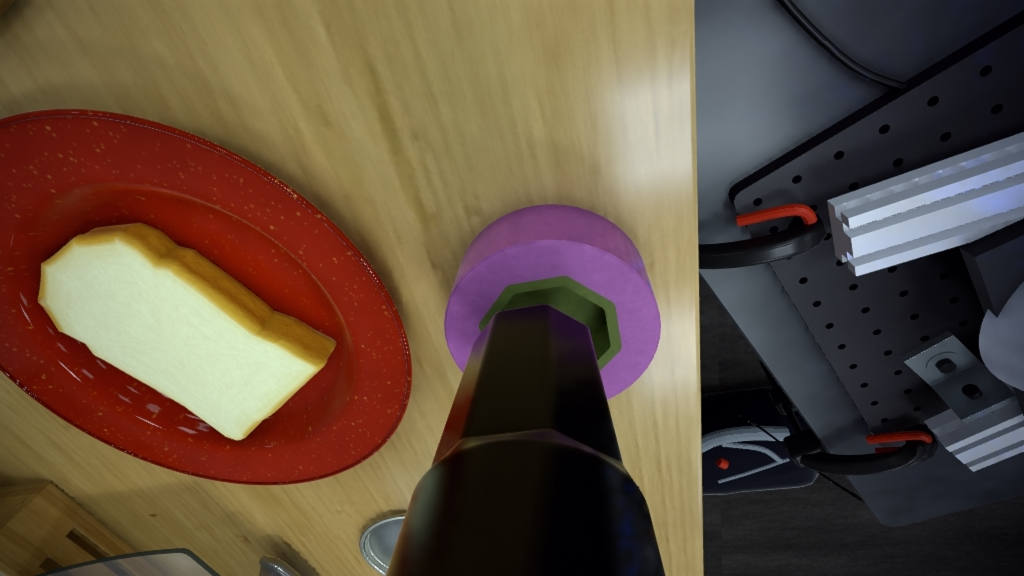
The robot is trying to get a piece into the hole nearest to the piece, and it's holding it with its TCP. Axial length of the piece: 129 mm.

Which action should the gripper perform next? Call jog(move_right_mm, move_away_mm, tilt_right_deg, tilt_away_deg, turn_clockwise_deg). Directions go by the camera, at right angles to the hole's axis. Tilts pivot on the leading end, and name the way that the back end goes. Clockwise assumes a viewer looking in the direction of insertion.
jog(7.0, 7.2, 0, 0, 0)
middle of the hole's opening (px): x=550, y=336
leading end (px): x=534, y=352
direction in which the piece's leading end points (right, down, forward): [0.07, -0.54, 0.84]
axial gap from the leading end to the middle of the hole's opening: 20.6 mm
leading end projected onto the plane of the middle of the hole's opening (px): x=536, y=324
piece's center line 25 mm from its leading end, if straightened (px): x=532, y=394
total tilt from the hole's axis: 1°
